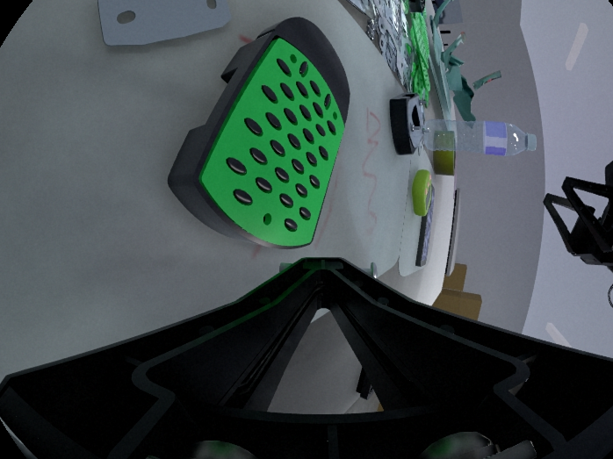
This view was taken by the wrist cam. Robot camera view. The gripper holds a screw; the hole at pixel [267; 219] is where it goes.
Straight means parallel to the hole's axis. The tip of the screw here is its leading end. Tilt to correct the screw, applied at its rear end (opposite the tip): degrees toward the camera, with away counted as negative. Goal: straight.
24°
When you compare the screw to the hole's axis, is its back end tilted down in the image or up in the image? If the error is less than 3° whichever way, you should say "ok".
Up
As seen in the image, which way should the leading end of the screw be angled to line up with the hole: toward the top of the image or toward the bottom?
top
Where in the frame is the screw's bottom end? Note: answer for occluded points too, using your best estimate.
x=280, y=268
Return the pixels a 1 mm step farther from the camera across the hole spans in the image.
2.0
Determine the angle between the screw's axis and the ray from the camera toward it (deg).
74°
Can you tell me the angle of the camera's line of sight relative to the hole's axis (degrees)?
46°
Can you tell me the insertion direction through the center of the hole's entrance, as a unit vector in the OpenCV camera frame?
[-0.84, -0.13, 0.53]
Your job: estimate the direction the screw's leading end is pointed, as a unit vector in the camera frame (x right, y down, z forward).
[-0.99, -0.05, 0.13]
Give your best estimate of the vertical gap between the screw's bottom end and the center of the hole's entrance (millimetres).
11 mm
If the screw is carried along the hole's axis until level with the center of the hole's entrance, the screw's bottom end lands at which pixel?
x=258, y=261
